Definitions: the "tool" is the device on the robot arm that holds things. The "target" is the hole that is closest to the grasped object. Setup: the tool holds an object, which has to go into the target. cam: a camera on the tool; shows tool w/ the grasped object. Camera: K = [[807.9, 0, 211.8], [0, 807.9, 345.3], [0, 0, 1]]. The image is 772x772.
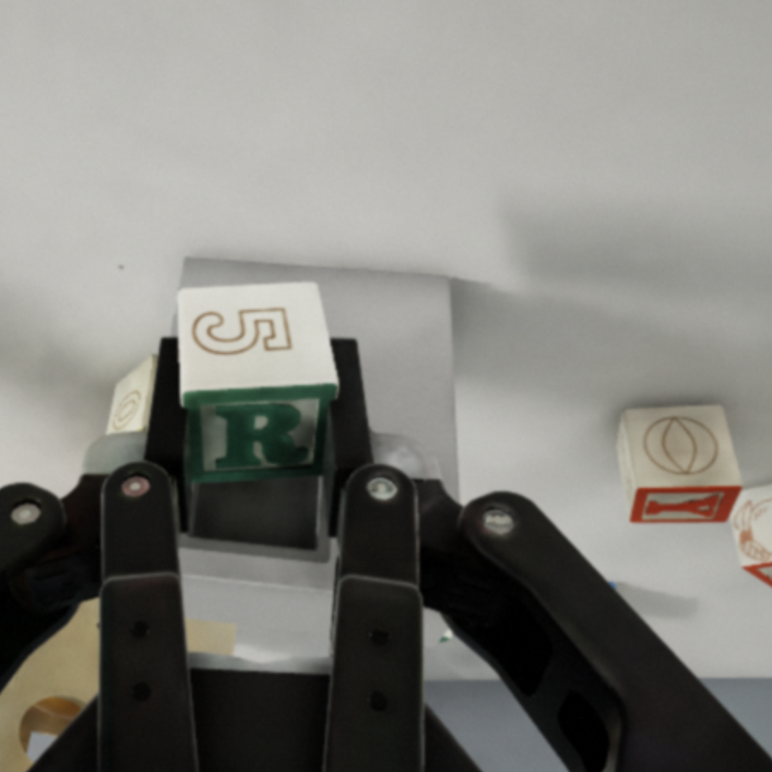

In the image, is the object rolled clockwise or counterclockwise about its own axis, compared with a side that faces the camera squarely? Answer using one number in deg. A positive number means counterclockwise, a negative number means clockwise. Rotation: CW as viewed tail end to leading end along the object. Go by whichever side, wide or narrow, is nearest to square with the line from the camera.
5.4

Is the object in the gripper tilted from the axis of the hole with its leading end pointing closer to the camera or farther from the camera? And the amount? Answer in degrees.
11.5° closer

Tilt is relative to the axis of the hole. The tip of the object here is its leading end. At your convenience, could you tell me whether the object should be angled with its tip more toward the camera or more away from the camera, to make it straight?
Away

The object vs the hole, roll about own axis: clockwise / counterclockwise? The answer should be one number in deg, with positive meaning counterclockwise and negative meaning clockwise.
10.2

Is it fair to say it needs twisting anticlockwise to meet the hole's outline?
No

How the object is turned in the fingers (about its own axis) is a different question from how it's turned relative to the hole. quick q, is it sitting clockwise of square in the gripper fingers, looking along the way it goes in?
no

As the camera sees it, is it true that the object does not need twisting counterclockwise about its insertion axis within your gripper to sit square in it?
Yes

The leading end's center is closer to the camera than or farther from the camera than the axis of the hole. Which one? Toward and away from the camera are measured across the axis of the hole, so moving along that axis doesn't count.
farther

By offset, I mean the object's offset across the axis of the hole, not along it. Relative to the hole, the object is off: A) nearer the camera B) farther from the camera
B
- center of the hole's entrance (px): [257, 482]
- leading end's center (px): [251, 427]
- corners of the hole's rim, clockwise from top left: [202, 421], [324, 432], [318, 550], [185, 536]
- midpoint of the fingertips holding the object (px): [257, 371]
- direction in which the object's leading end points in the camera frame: [0.03, 0.71, 0.70]
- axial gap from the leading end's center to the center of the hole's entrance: 19.6 mm
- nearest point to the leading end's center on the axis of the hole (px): [258, 446]
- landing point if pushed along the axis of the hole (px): [251, 464]
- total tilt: 11.5°
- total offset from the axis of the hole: 5.2 mm
